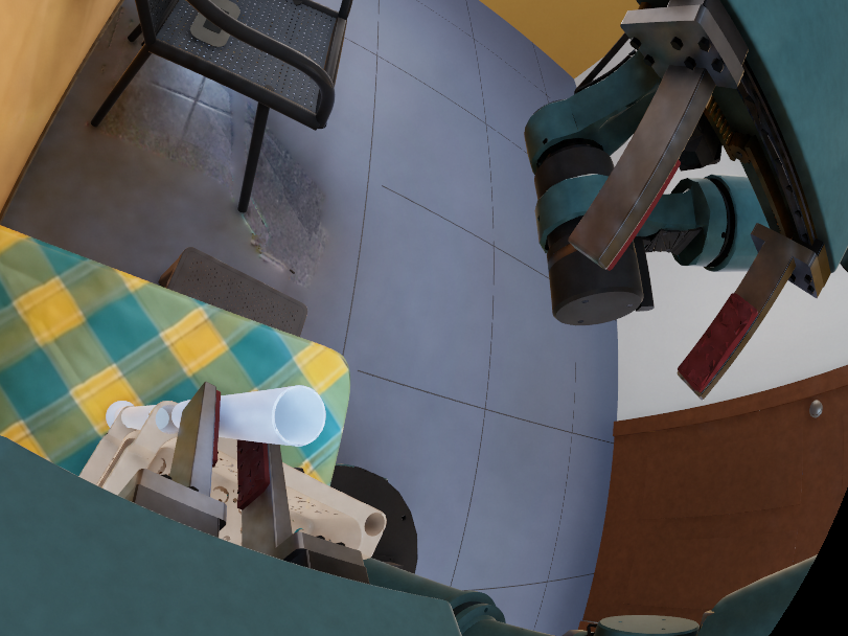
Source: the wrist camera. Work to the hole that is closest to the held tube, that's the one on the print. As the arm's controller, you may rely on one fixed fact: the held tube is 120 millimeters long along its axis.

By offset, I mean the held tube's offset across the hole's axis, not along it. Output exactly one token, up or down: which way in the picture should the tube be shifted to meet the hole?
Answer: down

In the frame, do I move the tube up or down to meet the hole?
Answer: down

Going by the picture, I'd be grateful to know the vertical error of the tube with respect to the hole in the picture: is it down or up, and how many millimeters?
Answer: Up, 2.1 mm

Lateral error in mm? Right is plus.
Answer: 4.8 mm
